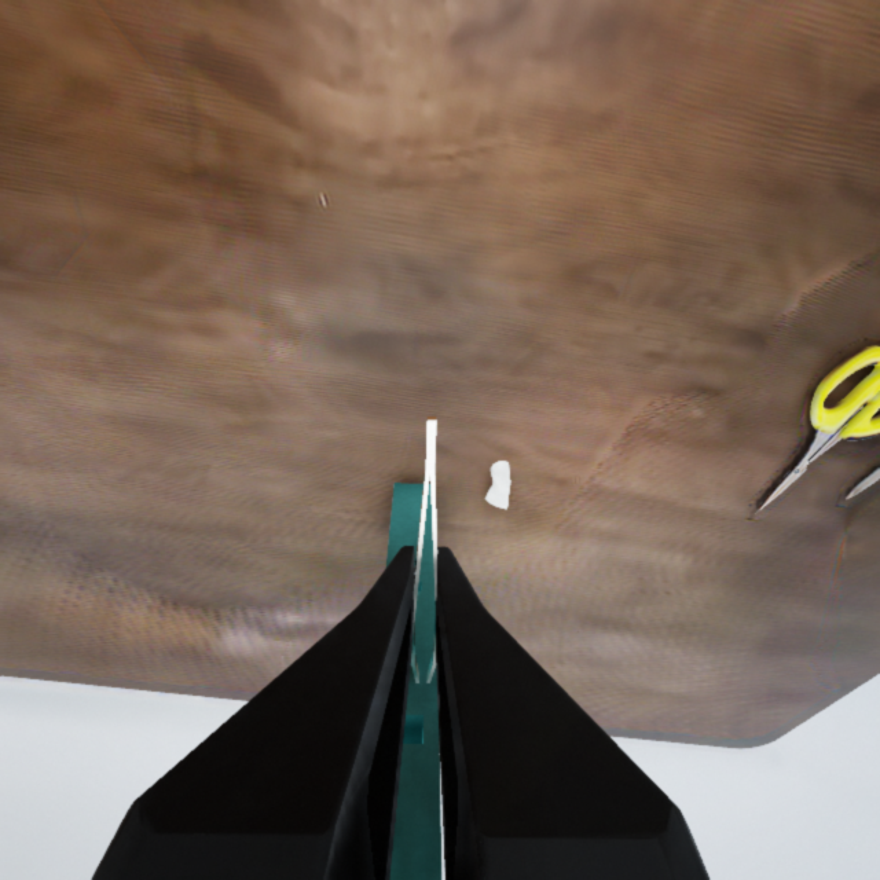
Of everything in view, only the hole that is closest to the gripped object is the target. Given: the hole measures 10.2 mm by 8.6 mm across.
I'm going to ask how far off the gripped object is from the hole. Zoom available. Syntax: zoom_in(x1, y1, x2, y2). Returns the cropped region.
zoom_in(330, 580, 520, 770)
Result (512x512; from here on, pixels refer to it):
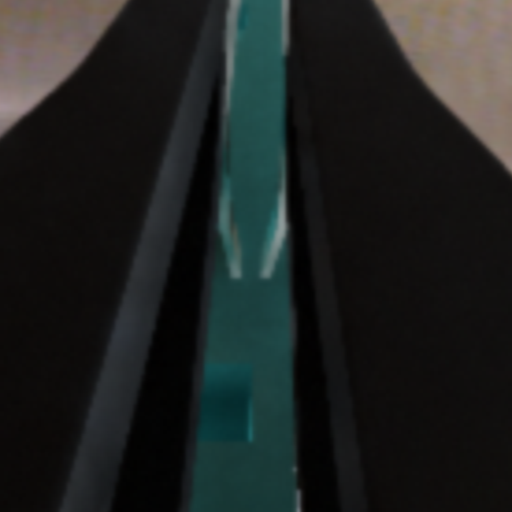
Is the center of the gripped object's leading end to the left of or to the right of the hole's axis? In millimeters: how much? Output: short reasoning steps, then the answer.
Leading end at [251, 266], hole at [210, 401]
Gap along the axis ≈ 29.2 mm
Pushed straight in, it lands at [245, 384]
Its miss has a component of 33.8 px to the right
Scale that way ≈ 8.17 px/mm
Offset = 33.8 / 8.17 = 4.1 mm
=> Right, 4.1 mm
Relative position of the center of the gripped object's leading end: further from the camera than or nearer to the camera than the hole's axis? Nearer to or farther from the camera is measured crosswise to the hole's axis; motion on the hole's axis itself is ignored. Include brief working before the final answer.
Leading end at [251, 266], hole at [210, 401]
Gap along the axis ≈ 29.2 mm
Pushed straight in, it lands at [245, 384]
Its miss has a component of 16.6 px further from the camera
Scale that way ≈ 9.12 px/mm
Offset = 16.6 / 9.12 = 1.8 mm
=> Further
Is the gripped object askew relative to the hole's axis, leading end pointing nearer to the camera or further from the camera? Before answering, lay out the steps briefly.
If it were straight, the gripped object would be seen about 26° from end-on
It's seen about 37° from end-on
Its rear end leans 37 - 26 = 11° further from the camera, so its leading end points nearer to the camera
=> Nearer
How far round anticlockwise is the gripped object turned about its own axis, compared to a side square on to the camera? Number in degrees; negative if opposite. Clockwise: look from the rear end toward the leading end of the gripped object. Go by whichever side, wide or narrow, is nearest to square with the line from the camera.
1
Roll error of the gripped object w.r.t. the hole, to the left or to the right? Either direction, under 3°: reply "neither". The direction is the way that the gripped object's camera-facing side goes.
neither
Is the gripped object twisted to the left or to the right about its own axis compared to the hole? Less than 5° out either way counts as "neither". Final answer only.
neither
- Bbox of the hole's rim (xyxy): [166, 362, 252, 441]
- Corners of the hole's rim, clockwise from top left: [171, 362], [252, 362], [252, 441], [166, 441]
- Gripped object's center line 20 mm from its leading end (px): [255, 131]
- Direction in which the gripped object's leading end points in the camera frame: [-0.04, 0.91, 0.41]
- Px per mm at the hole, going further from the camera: 9.2
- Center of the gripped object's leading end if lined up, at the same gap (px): [212, 282]
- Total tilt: 11°
